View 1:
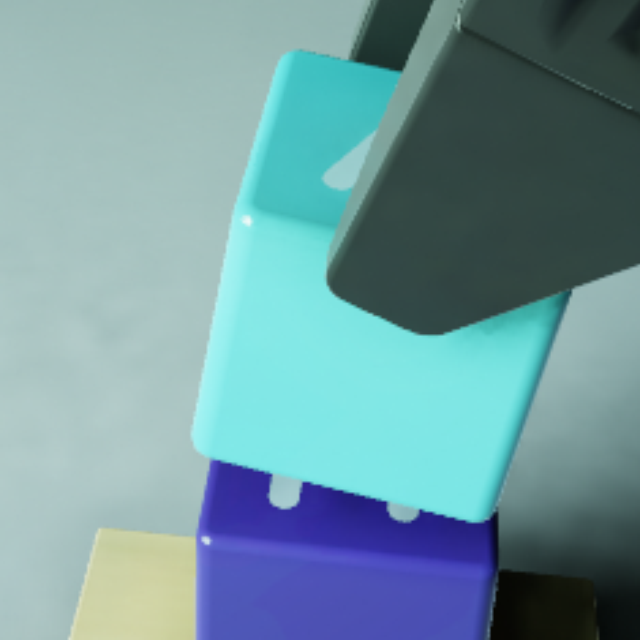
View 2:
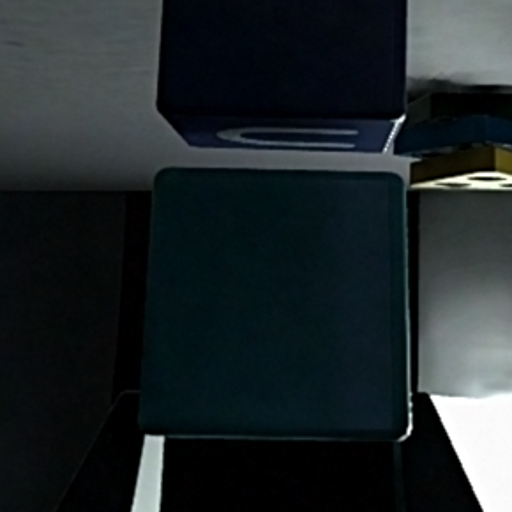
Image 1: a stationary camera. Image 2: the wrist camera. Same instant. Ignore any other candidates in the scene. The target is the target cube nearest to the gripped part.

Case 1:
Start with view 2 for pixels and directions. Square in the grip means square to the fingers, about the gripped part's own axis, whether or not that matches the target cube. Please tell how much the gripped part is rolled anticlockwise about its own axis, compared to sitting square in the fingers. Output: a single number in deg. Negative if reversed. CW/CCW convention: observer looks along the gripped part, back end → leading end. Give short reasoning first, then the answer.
Across its leading end, its midline runs from (164, 192) to (392, 197)
Square in the fingers, that would run from (165, 193) to (393, 195)
So it's rolled about 3° clockwise
Final answer: -3
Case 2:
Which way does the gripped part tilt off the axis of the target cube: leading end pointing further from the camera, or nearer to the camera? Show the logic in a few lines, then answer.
If it were straight, the gripped part would be seen about 85° from end-on
It's seen about 77° from end-on
Its back end leans 85 - 77 = 8° nearer to the camera, so its leading end points further from the camera
Final answer: Further
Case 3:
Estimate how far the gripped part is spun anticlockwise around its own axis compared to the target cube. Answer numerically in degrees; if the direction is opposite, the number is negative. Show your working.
Across its leading end, its midline runs from (164, 192) to (392, 197)
Matched to the target cube, that would run from (165, 193) to (393, 195)
So it's rolled about 3° clockwise
Final answer: -3
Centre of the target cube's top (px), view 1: (354, 448)
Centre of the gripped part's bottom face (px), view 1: (355, 390)
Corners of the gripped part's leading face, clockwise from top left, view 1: (238, 267), (503, 330), (492, 534), (185, 459)
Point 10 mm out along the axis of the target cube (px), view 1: (360, 374)
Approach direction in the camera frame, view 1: [-0.01, 0.85, 0.52]
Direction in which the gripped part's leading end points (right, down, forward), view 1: [-0.14, 0.82, 0.55]
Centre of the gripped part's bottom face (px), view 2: (278, 194)
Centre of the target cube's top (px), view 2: (283, 136)
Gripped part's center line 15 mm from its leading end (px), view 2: (276, 314)
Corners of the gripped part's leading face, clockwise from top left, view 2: (152, 162), (408, 168), (380, 220), (174, 215)
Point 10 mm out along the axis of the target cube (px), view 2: (281, 214)
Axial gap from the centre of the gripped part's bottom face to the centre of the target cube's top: 7.5 mm
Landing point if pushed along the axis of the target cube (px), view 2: (281, 136)
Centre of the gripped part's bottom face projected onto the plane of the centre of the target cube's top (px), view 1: (351, 445)
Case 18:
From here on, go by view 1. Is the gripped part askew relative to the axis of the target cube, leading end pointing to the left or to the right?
Left
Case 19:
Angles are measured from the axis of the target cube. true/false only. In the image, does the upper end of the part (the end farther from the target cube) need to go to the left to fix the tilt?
true
